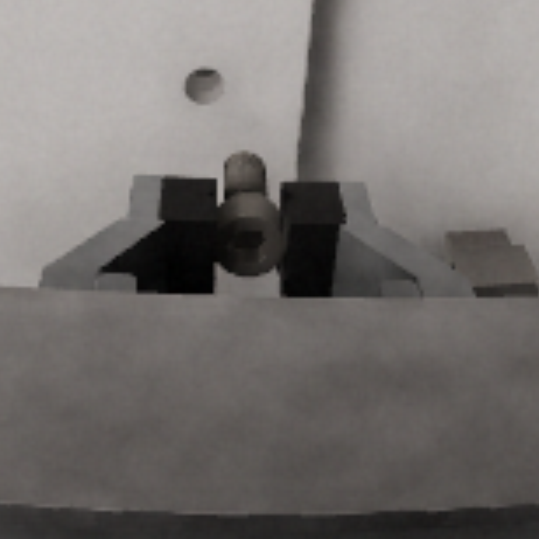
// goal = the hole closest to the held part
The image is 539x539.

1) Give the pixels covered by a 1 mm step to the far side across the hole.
4.0
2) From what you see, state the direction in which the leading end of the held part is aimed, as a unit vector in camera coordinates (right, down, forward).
[-0.05, -0.38, 0.92]
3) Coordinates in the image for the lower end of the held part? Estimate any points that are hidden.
(244, 168)
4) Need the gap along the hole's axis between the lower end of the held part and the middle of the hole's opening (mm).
30.4
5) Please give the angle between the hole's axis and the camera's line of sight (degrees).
28
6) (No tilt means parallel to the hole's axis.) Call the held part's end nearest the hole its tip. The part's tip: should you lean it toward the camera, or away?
toward
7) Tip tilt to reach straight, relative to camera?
4° toward the camera.
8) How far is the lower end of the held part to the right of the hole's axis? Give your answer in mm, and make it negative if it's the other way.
7.3
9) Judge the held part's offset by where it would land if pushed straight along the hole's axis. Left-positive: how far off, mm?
-7.3 mm
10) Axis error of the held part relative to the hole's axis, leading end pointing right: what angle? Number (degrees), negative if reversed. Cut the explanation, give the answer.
1
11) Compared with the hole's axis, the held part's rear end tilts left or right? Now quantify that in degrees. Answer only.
1° left
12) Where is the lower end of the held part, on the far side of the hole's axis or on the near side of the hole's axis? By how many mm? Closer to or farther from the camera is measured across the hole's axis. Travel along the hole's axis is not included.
2.4 mm to the far side
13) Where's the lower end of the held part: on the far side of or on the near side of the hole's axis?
Far side
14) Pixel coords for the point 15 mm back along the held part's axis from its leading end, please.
(246, 207)
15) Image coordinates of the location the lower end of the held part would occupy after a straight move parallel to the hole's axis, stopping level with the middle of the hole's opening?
(238, 95)
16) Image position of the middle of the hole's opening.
(204, 87)
